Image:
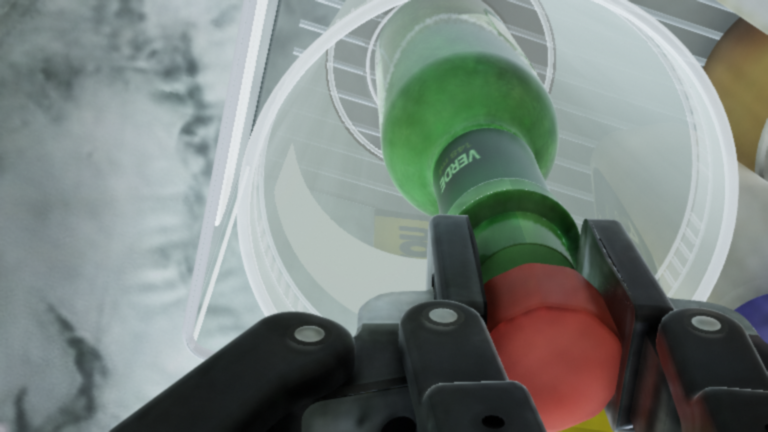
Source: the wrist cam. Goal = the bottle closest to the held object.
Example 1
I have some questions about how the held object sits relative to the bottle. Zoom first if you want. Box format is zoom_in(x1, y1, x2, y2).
zoom_in(420, 180, 670, 430)
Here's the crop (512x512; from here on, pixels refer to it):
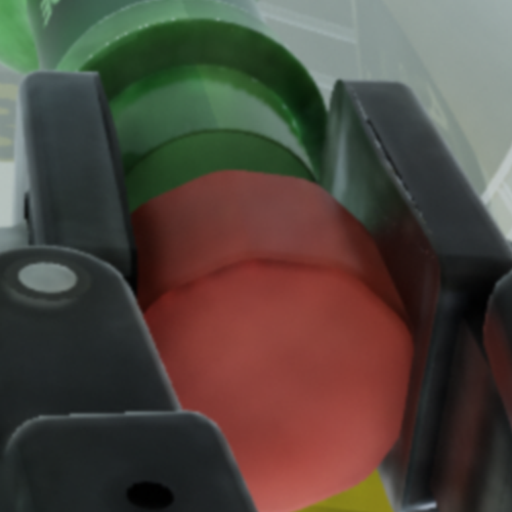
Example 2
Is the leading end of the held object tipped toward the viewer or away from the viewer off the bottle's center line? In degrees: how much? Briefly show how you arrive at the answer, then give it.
If it were straight, the held object would be seen about 33° from end-on
It's seen about 32° from end-on
Its rear end leans 33 - 32 = 1° toward the viewer, so its leading end points away from the viewer
So: away, 1°
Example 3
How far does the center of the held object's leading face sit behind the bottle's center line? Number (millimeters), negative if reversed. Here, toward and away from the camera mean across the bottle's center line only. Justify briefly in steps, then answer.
Leading end at x=235, y=296, bottle at x=213, y=231
Gap along the axis ≈ 14.2 mm
Pushed straight on, it lands at x=207, y=212
Its miss has a component of 20.1 px toward the viewer
Scale that way ≈ 9.69 px/mm
Offset = 20.1 / 9.69 = 2.1 mm
So: -2.1
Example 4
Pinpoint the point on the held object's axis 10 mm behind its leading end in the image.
x=256, y=361
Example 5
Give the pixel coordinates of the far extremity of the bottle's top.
x=244, y=323
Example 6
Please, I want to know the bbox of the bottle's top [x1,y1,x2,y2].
[100, 130, 326, 328]
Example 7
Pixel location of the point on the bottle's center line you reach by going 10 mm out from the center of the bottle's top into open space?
x=233, y=289
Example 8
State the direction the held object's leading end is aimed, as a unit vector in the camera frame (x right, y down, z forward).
[-0.01, -0.40, 0.92]
